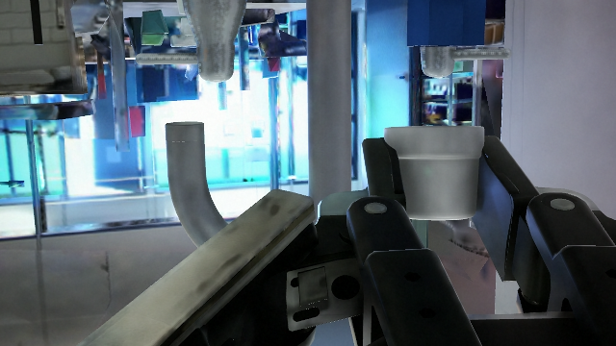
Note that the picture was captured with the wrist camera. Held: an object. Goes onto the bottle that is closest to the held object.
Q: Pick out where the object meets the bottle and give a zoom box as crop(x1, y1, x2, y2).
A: crop(320, 30, 550, 260)
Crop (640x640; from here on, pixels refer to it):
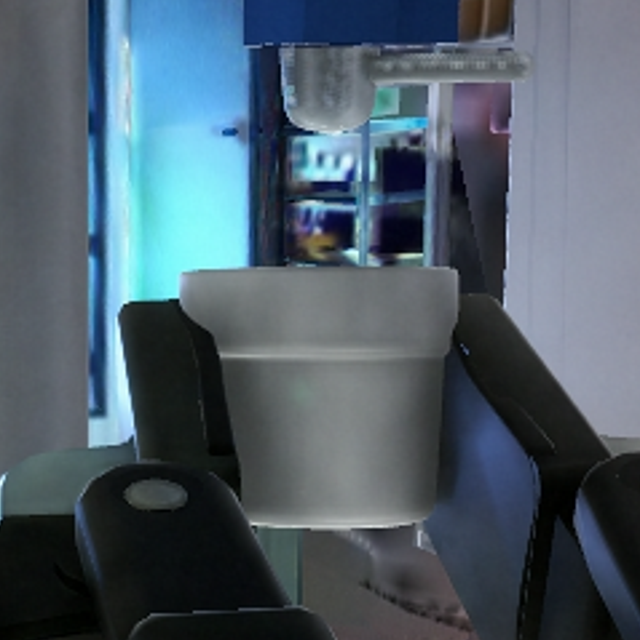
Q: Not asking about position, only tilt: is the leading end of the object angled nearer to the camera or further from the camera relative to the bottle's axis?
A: further
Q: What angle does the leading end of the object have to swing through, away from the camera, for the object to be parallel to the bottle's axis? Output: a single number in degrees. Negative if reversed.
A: -8
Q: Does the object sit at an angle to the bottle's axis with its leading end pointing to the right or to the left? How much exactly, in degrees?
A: 1° left
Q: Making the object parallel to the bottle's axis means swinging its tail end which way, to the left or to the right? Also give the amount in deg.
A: 1° left
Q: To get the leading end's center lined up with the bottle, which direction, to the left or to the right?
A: right
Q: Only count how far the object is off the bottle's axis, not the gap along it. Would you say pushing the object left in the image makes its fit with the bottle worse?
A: Yes
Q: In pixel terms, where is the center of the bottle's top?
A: [349, 46]
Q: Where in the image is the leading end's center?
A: [316, 270]
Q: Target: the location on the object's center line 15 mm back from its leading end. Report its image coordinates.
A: [316, 432]
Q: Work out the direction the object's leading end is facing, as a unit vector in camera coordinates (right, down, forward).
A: [0.00, -1.00, -0.03]
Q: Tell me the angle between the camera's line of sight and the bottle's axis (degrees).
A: 89
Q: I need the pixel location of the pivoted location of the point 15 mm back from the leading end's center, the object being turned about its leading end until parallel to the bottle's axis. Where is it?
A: [313, 429]
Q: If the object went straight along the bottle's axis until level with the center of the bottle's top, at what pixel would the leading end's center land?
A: [320, 46]
